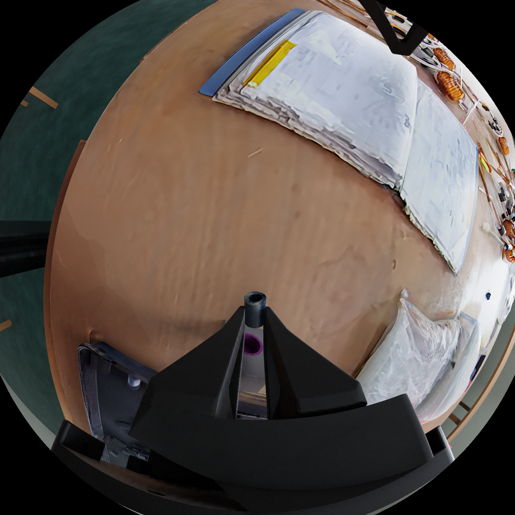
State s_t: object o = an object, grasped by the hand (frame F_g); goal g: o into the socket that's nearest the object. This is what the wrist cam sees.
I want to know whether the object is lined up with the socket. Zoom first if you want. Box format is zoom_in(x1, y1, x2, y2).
zoom_in(200, 280, 300, 380)
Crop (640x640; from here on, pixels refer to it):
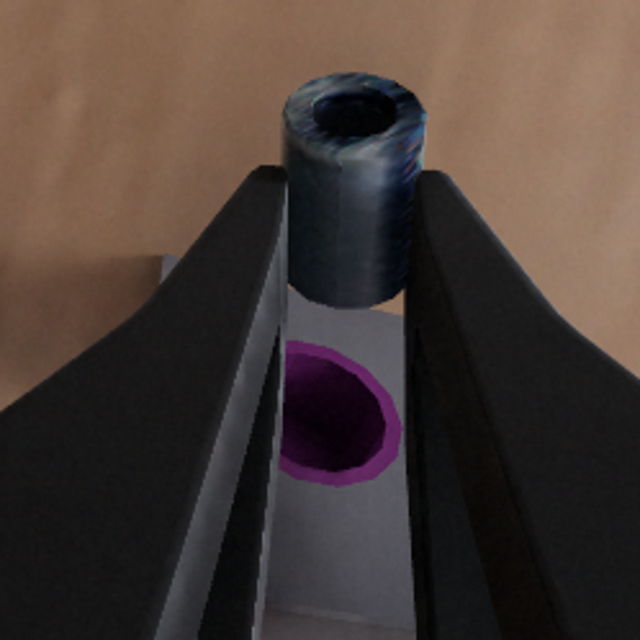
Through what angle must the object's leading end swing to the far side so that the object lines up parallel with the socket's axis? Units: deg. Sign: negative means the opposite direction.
-7
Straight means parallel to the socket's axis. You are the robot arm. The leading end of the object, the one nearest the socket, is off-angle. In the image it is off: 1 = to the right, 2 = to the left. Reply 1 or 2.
1
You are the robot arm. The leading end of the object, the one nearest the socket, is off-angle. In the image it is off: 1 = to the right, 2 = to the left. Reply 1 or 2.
1
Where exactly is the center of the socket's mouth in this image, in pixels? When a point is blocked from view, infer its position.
(315, 410)
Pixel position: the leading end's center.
(347, 266)
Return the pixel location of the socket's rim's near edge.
(288, 460)
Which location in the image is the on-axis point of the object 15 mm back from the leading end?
(353, 142)
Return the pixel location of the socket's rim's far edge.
(339, 364)
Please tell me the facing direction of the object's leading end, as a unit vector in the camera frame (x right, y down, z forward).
[-0.04, 0.91, 0.41]
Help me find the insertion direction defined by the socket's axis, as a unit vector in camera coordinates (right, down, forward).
[-0.36, 0.85, 0.37]
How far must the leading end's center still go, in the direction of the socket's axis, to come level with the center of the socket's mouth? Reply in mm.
20.1 mm
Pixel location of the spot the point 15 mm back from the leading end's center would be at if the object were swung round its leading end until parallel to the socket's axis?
(407, 150)
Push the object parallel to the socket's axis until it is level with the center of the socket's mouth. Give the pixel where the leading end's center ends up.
(279, 394)
